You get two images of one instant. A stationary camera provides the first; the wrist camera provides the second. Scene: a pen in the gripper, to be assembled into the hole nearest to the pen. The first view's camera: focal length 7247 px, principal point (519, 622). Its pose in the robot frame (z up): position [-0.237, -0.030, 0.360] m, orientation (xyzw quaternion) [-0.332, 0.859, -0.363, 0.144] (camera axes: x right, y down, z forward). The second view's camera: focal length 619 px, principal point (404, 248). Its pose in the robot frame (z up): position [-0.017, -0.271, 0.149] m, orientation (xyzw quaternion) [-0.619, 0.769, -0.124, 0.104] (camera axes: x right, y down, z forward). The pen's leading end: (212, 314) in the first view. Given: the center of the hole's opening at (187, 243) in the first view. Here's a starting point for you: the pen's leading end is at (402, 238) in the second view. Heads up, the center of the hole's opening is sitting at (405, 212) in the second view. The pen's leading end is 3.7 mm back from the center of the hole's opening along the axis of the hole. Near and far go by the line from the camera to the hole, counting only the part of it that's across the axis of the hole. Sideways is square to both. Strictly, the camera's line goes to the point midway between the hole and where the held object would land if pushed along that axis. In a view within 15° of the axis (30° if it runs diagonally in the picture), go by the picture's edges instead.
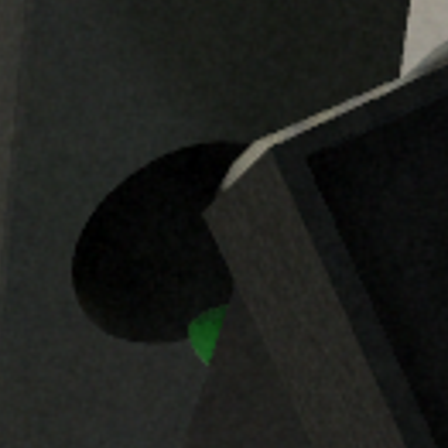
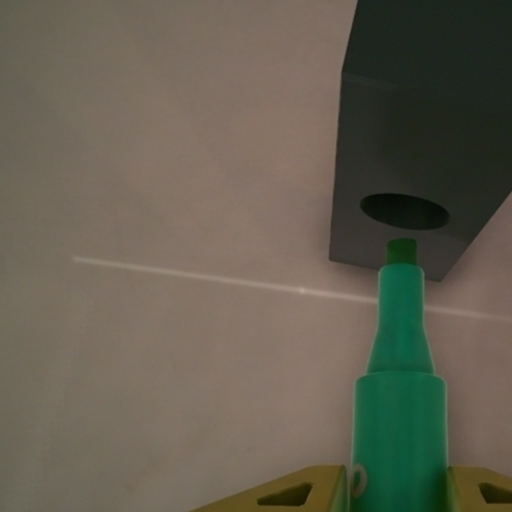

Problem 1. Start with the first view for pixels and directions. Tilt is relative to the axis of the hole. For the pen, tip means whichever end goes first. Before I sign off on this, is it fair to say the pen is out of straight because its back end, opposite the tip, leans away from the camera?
No

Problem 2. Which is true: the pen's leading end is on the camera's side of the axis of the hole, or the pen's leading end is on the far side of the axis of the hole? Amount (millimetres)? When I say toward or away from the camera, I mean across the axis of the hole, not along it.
3.1 mm to the far side

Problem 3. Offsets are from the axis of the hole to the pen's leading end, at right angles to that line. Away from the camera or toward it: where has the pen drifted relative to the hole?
Away from it

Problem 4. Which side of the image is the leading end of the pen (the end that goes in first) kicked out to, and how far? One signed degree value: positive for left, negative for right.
11°

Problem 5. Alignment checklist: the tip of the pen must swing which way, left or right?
right
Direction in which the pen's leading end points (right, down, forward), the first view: [-0.57, -0.48, 0.67]
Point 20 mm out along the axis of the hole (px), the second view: (385, 321)
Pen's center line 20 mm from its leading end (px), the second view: (401, 345)
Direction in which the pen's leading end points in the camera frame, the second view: [0.01, -0.90, 0.43]
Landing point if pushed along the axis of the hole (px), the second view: (405, 219)
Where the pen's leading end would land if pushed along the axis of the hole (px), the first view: (189, 281)

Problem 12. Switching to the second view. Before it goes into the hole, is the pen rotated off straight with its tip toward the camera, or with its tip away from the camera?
It's rotated with its tip away from the camera.

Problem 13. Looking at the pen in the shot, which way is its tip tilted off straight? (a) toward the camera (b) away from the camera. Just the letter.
b
